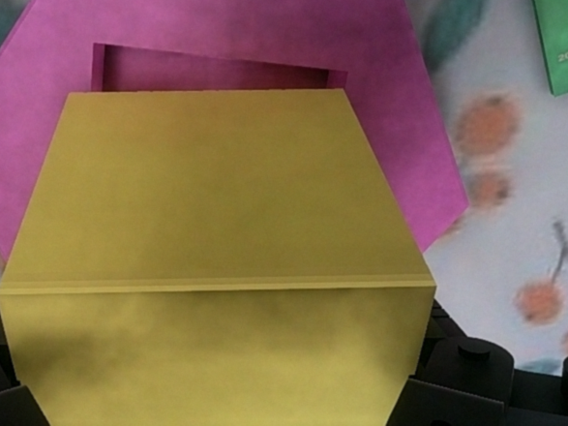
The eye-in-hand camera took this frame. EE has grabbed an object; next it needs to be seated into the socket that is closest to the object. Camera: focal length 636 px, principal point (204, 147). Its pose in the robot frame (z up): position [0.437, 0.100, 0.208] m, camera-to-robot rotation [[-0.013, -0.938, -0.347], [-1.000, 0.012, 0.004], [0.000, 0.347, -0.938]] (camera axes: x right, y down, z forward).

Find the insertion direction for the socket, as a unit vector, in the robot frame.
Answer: [0.00, 0.00, -1.00]

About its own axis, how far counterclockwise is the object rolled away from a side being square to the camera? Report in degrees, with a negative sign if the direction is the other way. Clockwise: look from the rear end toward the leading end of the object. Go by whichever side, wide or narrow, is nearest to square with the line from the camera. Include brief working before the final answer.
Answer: Across its leading end, its midline runs from (84, 206) to (332, 202)
Square to the camera, that would run from (84, 207) to (332, 201)
So it's rolled about 1° clockwise
So: -1

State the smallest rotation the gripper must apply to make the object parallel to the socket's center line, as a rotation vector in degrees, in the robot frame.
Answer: [0, 12, 0]

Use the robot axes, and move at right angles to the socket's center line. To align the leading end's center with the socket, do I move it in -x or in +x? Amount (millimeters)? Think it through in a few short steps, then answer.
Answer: Move right ≈ -0.2 mm, along [0.00, -1.00, 0.00]
Move away from the camera ≈ -3.9 mm, along [-1.00, 0.00, 0.00]
x: -0.2 × 0.0 + -3.9 × -1.0 = 3.9 mm
So: +x, 3.9 mm

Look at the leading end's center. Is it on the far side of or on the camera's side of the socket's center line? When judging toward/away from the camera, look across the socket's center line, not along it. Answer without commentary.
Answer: Far side

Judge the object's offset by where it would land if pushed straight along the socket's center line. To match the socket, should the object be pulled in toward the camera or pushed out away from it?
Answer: Pulled in

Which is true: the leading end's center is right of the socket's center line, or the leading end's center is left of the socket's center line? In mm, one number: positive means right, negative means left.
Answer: +0.2

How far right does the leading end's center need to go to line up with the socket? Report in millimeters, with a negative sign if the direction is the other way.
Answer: -0.2

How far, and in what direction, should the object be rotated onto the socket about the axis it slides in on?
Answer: 7 degrees clockwise

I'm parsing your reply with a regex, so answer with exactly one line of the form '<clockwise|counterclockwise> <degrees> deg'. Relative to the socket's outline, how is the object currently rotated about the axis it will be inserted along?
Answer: counterclockwise 7 deg

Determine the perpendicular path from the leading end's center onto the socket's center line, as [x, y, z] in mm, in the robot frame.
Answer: [3.9, 0.2, 0.0]

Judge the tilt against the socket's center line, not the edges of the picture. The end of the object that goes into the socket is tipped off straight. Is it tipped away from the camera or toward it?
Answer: toward
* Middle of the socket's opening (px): (207, 178)
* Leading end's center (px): (208, 204)
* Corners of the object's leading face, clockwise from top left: (68, 92), (346, 88), (321, 294), (96, 298)
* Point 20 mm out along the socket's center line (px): (207, 208)
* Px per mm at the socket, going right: 3.4
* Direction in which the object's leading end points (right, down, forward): [-0.01, -0.53, 0.85]
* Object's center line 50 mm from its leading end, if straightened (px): (210, 309)
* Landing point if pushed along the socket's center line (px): (208, 190)
